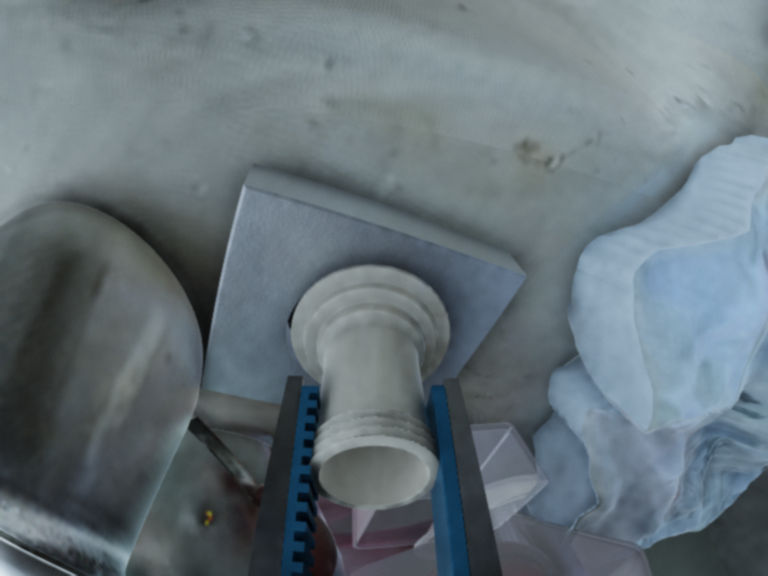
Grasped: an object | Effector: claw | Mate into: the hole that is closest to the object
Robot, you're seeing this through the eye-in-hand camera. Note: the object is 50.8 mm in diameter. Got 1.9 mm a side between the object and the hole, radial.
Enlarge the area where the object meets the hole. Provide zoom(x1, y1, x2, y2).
zoom(150, 116, 610, 576)
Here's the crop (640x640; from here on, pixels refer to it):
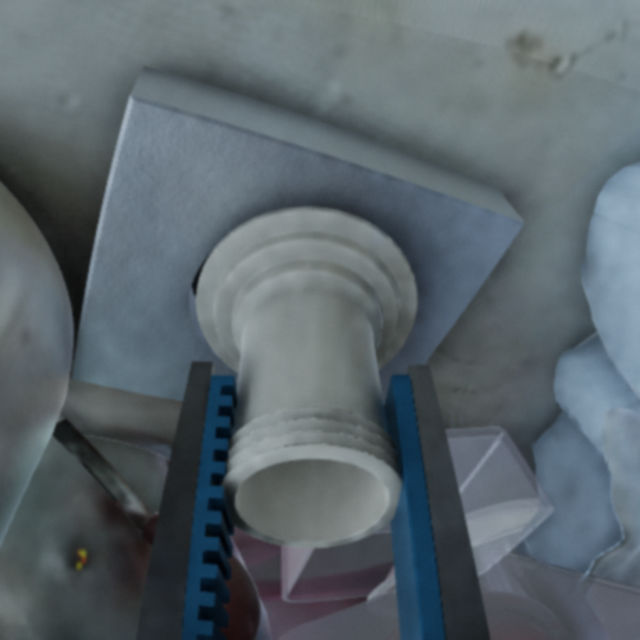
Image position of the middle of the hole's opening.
x=302, y=305
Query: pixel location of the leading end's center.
x=306, y=307
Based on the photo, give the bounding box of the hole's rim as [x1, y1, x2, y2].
[189, 210, 410, 378]
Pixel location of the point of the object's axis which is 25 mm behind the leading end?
x=308, y=381
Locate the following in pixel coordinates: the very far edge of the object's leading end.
x=321, y=387
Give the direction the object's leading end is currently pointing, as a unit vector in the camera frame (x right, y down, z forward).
[-0.04, -0.46, 0.88]
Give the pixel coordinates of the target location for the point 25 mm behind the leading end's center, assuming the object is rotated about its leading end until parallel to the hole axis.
x=324, y=392
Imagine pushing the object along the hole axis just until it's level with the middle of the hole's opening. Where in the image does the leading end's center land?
x=303, y=289
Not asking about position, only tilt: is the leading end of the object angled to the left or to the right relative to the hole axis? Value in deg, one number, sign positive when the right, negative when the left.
6.0
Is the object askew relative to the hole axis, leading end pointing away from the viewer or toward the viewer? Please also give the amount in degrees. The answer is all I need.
8.9° away
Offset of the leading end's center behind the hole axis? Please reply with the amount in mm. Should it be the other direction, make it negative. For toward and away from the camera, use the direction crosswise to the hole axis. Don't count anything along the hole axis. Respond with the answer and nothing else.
-5.0
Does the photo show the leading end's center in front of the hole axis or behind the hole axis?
in front
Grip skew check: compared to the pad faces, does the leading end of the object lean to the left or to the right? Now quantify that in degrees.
0.5° left
